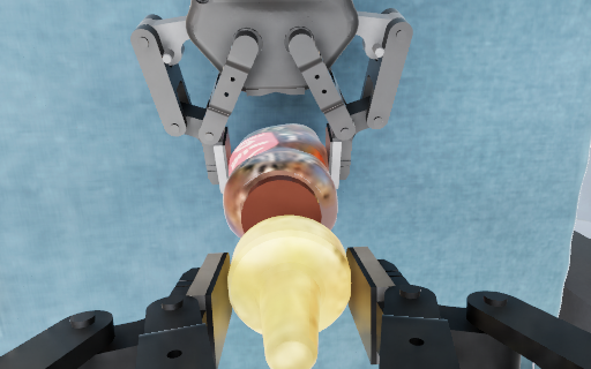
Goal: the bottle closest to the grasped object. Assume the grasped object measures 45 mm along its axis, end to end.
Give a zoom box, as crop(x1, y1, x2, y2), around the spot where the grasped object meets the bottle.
crop(130, 49, 450, 369)
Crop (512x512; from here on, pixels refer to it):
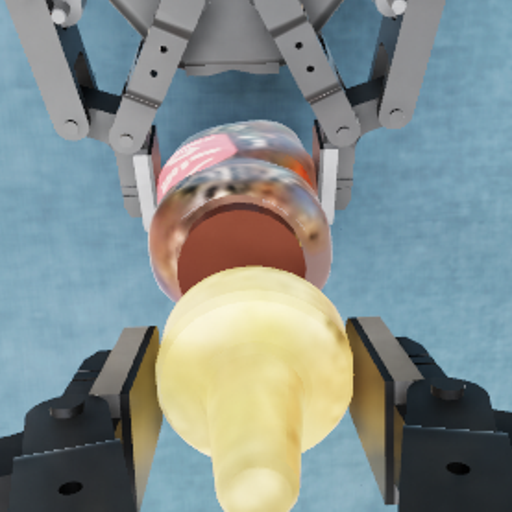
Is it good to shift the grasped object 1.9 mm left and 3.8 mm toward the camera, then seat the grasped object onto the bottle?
Yes. It's already straight, so go ahead.
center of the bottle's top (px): (241, 272)
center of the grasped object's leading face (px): (254, 350)
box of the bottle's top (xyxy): [177, 211, 305, 330]
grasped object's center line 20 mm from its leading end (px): (255, 399)
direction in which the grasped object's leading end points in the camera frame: [-0.03, -0.29, 0.96]
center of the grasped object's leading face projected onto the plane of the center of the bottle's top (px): (249, 284)
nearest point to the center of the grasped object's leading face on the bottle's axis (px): (244, 335)
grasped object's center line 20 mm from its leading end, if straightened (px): (257, 397)
